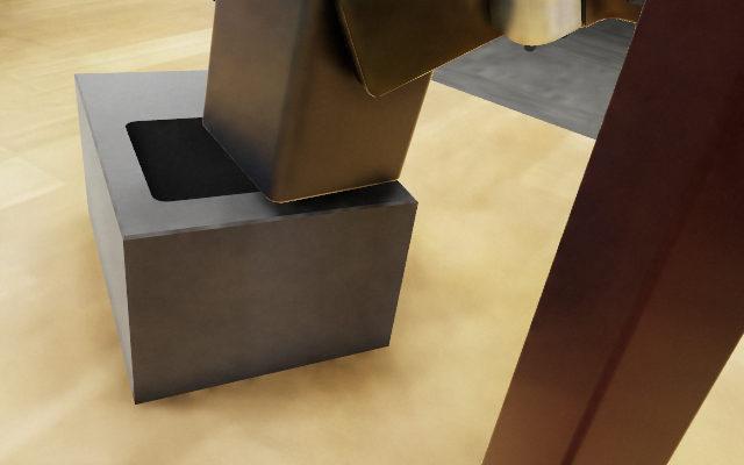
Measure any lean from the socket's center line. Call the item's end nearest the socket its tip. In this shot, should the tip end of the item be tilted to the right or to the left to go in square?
It should be tilted to the right.

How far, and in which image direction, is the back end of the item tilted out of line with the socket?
5° to the right

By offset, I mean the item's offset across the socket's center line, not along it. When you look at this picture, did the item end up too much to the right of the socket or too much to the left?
right

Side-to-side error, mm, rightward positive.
18.3 mm

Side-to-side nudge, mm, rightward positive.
-18.3 mm

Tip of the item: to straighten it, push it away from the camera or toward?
Toward

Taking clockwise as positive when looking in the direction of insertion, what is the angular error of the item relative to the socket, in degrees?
-11°

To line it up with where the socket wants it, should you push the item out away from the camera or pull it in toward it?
Push out
